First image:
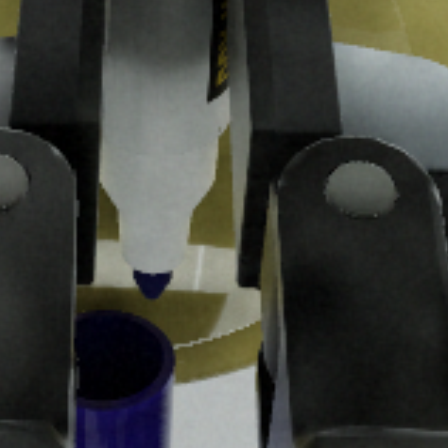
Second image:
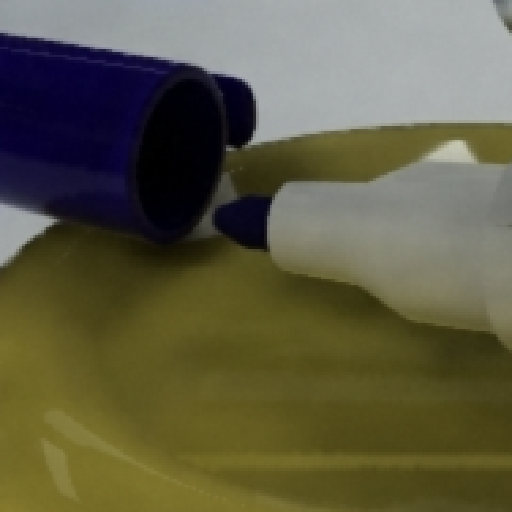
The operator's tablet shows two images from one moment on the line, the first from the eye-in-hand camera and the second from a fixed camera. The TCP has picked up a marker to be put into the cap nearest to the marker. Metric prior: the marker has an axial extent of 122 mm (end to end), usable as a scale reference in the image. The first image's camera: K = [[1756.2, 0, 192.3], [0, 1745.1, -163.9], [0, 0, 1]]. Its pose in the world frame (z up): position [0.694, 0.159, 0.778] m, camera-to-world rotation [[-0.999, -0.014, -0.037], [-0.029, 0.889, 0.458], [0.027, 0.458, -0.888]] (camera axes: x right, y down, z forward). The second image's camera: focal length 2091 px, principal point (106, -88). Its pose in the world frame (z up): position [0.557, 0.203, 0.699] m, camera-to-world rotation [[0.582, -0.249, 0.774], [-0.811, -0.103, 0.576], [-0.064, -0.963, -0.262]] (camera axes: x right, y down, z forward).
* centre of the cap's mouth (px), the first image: (104, 357)
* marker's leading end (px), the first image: (151, 296)
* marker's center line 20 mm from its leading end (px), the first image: (156, 165)
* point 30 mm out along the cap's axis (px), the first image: (106, 138)
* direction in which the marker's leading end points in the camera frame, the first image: [-0.04, 0.83, 0.55]
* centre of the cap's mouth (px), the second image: (180, 155)
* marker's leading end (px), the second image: (214, 217)
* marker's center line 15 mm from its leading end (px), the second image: (371, 234)
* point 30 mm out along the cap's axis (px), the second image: (498, 223)
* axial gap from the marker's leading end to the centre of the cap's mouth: 7 mm
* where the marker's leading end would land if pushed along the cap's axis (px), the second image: (148, 202)
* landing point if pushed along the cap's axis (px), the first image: (150, 341)
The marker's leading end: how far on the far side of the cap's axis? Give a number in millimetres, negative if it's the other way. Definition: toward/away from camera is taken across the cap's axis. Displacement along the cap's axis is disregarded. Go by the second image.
-3
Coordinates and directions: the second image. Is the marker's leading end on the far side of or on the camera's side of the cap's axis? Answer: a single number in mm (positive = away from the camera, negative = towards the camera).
-3
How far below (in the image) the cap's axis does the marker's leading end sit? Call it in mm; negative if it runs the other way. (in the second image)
5
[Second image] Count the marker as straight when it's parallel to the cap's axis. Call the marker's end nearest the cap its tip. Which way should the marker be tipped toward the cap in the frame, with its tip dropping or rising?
rising
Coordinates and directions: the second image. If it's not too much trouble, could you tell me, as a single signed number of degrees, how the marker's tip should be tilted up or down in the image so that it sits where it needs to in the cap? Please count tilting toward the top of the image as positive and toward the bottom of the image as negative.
+5.7°
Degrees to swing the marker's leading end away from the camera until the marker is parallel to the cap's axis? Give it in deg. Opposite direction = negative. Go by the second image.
-3.4
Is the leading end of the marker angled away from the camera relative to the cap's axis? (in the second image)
yes
